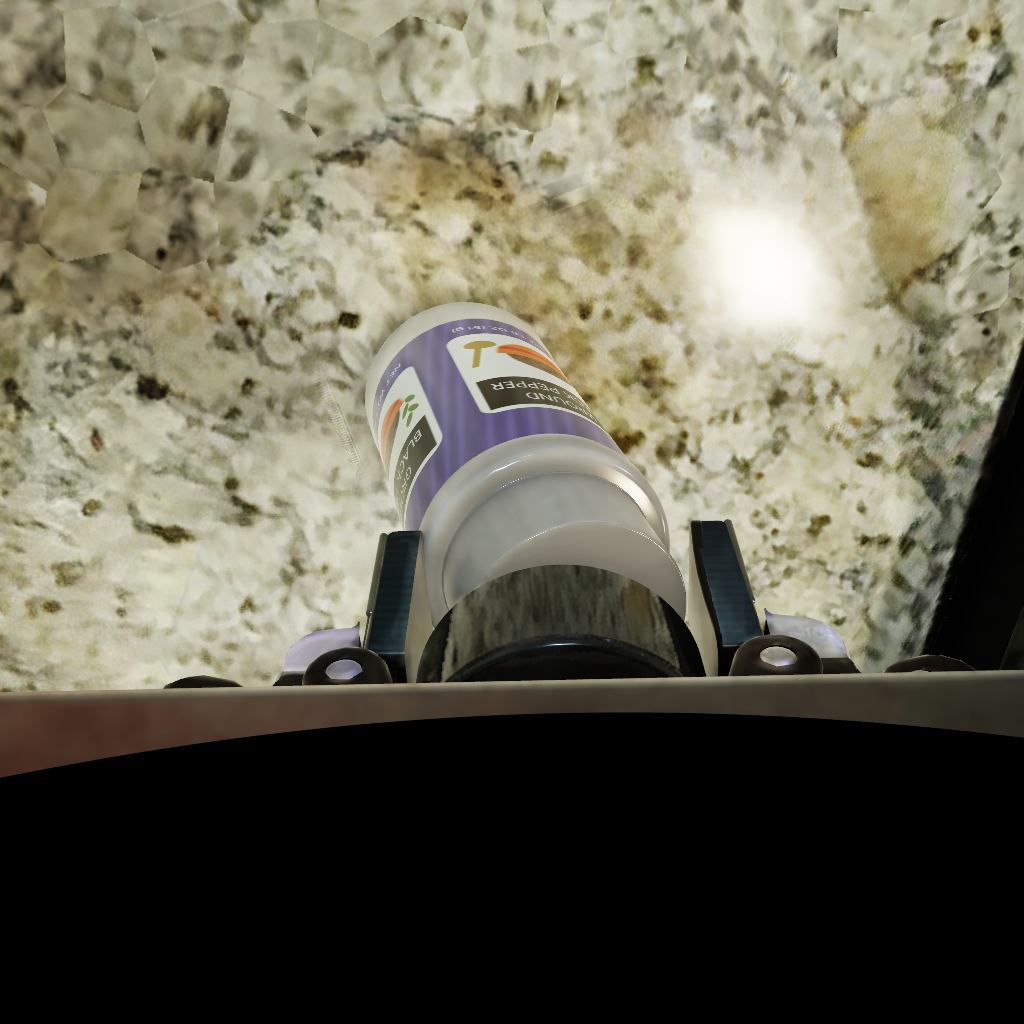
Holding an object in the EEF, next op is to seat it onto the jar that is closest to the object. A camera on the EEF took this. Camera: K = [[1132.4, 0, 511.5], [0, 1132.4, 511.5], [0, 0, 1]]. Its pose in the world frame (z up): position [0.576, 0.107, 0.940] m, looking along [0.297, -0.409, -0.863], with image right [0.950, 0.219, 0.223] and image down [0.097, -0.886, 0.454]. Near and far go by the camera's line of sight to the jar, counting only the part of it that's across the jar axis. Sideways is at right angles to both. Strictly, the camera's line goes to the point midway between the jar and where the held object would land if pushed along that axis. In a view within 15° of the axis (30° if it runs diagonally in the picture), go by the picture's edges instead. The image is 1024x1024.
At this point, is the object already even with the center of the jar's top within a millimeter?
no
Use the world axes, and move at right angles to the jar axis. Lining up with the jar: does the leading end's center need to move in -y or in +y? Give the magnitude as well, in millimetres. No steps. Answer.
+y, 4 mm
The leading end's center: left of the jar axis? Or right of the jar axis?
left
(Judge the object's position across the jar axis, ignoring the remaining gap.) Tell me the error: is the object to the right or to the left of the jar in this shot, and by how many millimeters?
To the left, 7 millimeters
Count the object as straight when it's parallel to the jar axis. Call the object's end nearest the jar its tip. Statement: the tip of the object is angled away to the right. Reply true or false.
true
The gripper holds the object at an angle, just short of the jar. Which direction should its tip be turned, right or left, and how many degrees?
Left, 10.6 degrees
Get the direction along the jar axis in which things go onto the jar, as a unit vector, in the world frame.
[0.00, 0.00, -1.00]
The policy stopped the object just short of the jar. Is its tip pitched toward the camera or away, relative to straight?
Its tip is pitched away from the camera.
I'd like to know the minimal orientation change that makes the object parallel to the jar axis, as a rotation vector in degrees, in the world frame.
[1, 13, 0]
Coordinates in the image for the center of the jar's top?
(577, 624)
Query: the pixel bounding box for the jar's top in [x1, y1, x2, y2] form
[462, 521, 686, 718]
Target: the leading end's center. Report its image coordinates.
(560, 692)
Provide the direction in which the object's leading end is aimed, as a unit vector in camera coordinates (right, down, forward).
[0.00, -0.41, 0.91]
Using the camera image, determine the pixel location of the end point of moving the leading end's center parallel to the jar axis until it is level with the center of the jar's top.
(537, 641)
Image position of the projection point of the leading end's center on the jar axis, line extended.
(602, 674)
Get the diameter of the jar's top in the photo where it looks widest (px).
233 px
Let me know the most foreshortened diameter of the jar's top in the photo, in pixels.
186 px
